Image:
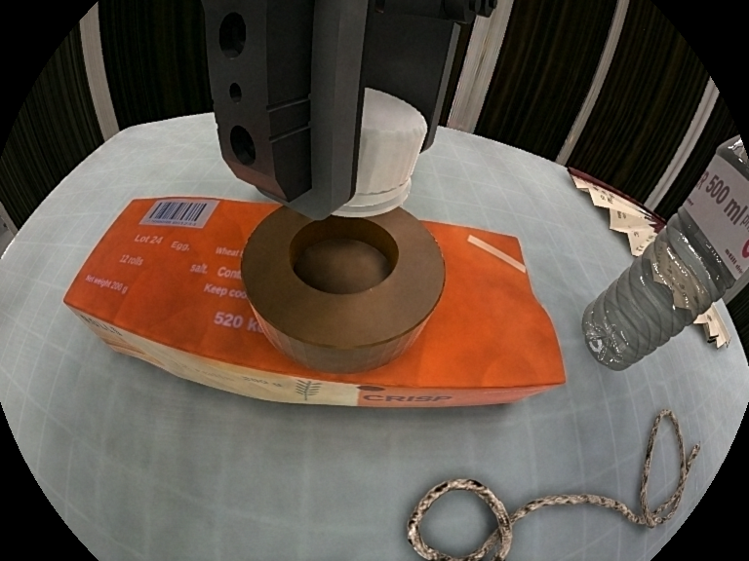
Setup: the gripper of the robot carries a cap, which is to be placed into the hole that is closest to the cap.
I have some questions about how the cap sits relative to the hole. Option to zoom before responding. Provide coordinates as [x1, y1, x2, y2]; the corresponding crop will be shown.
[180, 0, 510, 330]
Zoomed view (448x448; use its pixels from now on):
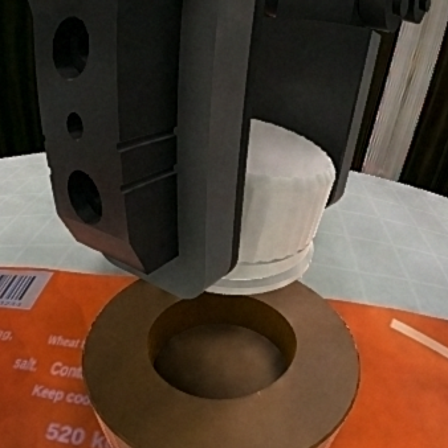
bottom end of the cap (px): (228, 237)
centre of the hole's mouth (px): (223, 338)
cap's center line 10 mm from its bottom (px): (240, 188)
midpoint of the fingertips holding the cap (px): (237, 188)
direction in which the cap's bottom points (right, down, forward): [-0.25, 0.54, 0.80]
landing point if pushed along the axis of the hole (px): (220, 338)

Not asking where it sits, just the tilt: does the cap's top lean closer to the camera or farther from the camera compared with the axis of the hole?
closer

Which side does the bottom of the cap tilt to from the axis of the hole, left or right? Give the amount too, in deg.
7 degrees left

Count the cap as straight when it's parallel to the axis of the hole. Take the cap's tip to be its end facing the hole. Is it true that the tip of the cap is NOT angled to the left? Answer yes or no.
no

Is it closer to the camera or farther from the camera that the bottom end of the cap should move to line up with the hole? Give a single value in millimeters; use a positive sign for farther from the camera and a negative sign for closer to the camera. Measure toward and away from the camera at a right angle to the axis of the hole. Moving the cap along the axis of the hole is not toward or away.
-0.1

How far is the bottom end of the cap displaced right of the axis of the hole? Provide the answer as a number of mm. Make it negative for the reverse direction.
-0.6
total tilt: 8 degrees
